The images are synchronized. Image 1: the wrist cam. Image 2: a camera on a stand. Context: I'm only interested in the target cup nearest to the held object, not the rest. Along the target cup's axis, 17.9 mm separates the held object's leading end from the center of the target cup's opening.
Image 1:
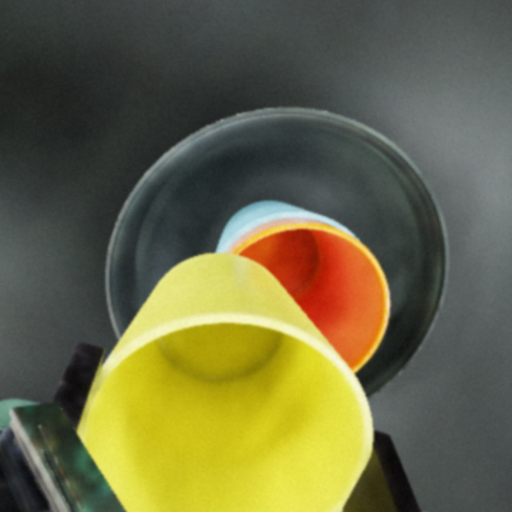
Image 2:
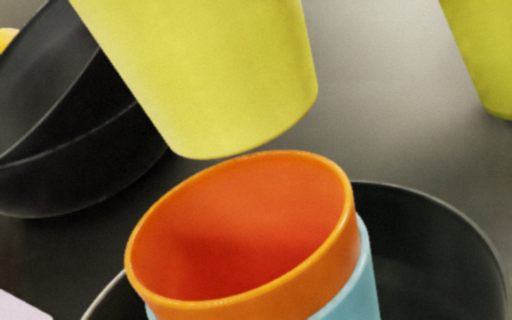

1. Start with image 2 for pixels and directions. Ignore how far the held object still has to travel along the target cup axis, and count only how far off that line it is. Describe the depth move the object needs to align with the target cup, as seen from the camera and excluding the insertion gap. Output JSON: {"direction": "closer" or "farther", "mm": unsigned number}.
{"direction": "closer", "mm": 31.1}
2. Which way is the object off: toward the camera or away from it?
Away from the camera, 31.1 mm.
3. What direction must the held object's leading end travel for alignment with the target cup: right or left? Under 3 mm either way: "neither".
left
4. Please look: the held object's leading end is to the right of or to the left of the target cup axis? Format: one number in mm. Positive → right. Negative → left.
15.7
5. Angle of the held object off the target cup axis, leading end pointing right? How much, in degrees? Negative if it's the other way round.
1
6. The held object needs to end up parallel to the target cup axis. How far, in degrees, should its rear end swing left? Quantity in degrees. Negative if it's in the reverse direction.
-1
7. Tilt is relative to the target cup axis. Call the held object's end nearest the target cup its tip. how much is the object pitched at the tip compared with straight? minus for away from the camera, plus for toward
+2°
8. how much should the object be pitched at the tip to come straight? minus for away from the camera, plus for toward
-2°
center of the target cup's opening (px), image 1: (298, 314)
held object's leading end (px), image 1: (218, 319)
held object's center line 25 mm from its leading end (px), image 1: (220, 348)
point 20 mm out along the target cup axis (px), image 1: (307, 333)
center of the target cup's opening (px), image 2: (235, 220)
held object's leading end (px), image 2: (243, 115)
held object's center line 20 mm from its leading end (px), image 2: (222, 65)
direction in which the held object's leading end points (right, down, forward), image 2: [0.35, 0.81, 0.47]
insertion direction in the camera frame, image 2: [0.32, 0.80, 0.51]
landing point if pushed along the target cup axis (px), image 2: (259, 157)
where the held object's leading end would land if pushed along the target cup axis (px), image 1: (216, 302)
